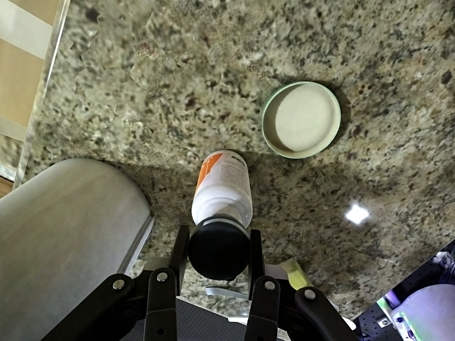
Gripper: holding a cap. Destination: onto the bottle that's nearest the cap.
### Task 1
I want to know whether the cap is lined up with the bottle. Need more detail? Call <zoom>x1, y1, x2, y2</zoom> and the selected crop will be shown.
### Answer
<zoom>160, 180, 270, 290</zoom>
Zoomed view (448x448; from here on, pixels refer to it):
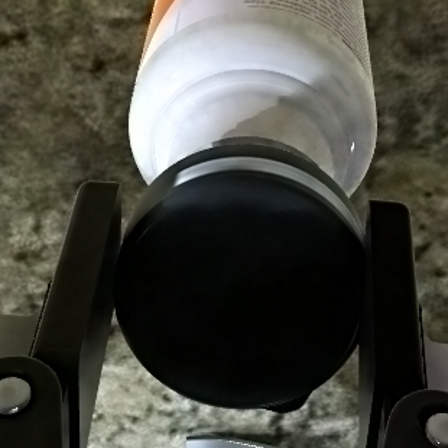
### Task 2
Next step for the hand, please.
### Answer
Tilt the cap's tail end 12 degrees away from the camera, pivoting on its leading end. Move the cap 3.6 mm away from the camera. Then slide it straight on.
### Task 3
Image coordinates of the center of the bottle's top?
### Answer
[248, 208]
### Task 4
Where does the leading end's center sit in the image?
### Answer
[244, 254]
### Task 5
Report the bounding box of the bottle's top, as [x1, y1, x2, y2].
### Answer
[162, 136, 334, 275]
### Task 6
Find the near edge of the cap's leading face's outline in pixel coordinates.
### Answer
[251, 142]
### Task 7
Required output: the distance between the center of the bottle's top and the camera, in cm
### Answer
19.8 cm
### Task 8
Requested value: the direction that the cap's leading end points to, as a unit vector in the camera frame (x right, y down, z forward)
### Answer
[0.01, -0.24, 0.97]
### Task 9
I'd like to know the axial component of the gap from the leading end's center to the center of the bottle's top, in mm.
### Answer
16.4 mm
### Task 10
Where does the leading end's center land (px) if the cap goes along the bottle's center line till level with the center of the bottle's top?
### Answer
[248, 192]
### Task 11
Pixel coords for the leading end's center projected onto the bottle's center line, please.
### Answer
[244, 271]
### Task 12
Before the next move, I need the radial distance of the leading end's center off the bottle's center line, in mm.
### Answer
3.6 mm
